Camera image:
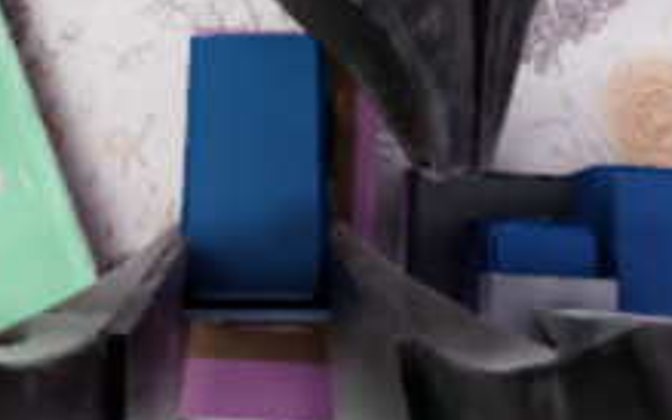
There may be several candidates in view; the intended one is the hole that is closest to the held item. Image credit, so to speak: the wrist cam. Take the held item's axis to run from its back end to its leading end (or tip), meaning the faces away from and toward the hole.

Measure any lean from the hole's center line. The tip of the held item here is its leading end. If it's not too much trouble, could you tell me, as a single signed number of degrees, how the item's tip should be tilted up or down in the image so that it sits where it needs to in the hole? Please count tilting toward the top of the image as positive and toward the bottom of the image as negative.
+10°
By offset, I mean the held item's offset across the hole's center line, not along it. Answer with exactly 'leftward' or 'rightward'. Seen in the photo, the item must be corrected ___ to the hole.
rightward
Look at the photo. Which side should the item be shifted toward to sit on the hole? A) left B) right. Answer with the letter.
B
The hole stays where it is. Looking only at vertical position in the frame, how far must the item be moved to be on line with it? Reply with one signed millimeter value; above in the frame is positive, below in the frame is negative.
-1 mm
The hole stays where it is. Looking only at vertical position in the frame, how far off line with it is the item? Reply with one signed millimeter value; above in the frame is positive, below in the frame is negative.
+1 mm
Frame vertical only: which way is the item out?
Toward the top
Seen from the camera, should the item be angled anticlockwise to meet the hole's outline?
No
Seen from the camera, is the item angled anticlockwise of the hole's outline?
Yes
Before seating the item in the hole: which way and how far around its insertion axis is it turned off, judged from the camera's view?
counterclockwise 2°
